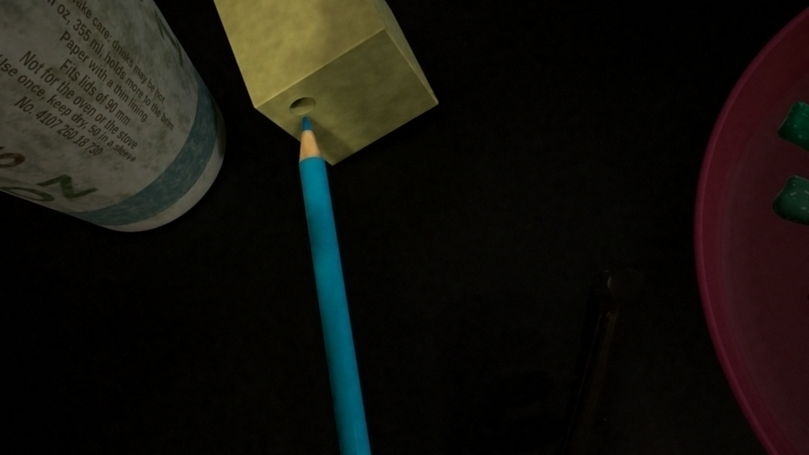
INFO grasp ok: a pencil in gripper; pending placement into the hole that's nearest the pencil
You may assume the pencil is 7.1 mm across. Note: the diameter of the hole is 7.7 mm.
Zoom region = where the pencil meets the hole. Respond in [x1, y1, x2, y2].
[250, 80, 390, 220]
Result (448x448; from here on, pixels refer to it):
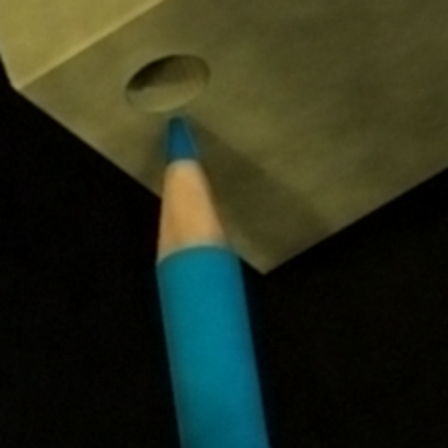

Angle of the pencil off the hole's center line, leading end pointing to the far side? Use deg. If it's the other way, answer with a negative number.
-2

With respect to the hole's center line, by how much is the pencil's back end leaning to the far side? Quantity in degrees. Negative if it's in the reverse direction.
2

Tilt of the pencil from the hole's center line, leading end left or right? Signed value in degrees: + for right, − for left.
12

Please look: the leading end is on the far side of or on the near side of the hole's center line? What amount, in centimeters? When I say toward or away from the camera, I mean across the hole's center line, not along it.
far side, 0.41 cm

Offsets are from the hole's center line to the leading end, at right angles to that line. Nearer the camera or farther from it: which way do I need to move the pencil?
Nearer the camera.

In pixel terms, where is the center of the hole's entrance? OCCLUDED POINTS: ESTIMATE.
(167, 83)

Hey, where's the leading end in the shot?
(175, 117)

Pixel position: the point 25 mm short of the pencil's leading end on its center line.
(214, 375)

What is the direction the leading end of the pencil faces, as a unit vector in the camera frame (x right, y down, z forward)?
[-0.18, -0.92, 0.34]

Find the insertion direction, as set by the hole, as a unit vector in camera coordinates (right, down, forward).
[-0.38, -0.85, 0.36]

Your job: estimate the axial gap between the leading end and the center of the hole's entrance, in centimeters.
0.07 cm

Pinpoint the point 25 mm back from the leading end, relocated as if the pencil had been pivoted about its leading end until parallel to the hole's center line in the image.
(273, 352)

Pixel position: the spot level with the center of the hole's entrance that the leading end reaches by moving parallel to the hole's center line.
(173, 110)
